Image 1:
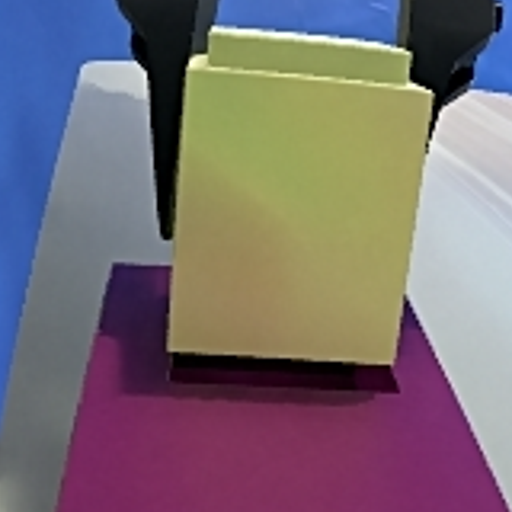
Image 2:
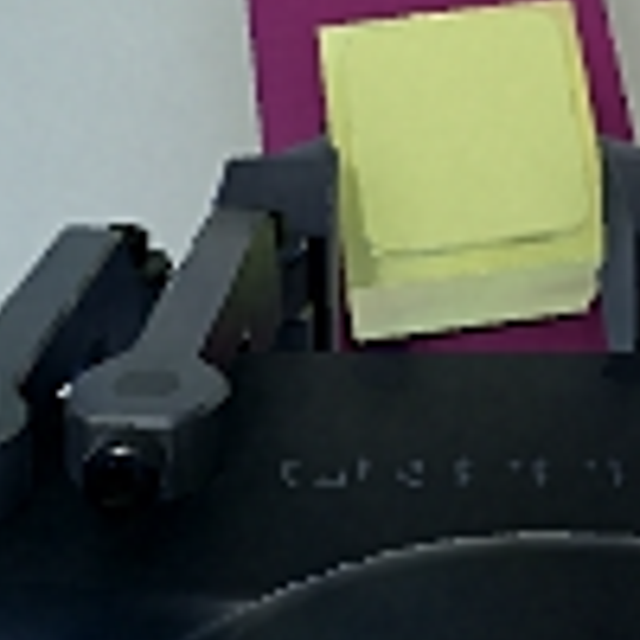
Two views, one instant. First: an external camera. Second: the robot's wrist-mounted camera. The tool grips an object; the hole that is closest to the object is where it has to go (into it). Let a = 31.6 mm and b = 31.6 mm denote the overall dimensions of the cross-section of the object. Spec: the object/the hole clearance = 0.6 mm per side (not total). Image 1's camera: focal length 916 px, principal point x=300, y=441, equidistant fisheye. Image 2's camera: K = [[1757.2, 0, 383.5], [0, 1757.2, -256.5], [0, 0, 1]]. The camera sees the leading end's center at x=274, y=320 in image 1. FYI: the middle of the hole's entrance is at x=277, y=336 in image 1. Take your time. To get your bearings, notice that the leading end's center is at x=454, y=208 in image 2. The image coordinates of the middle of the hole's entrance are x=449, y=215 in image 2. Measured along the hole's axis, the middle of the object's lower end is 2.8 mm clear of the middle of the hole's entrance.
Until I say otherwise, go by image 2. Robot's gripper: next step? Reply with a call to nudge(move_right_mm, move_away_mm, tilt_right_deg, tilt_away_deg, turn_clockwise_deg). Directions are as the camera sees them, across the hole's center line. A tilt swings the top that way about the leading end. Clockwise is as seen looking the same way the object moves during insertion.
nudge(-0.7, -0.2, -1, 5, -1)
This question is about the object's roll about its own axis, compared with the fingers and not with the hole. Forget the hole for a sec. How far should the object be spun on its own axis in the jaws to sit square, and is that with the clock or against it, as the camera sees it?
7.4 degrees with the clock
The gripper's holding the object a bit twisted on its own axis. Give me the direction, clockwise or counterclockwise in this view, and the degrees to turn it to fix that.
Clockwise, 7.4°
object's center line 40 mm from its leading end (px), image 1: x=302, y=57
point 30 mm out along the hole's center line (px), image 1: x=298, y=147
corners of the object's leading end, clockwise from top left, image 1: x=175, y=282, x=360, y=295, x=394, y=366, x=167, y=352
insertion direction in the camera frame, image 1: [-0.11, 0.84, 0.52]
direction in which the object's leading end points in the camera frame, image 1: [-0.10, 0.89, 0.45]
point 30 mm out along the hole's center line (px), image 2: x=453, y=143
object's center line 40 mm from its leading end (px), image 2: x=463, y=133
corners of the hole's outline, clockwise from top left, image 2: x=319, y=120, x=542, y=89, x=586, y=316, x=347, y=351
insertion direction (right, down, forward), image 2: [0.01, 0.53, 0.85]
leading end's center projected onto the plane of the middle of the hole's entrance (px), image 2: x=454, y=214
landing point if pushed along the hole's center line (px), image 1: x=273, y=336
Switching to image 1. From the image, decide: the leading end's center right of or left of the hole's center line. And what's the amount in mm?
left, 0.7 mm
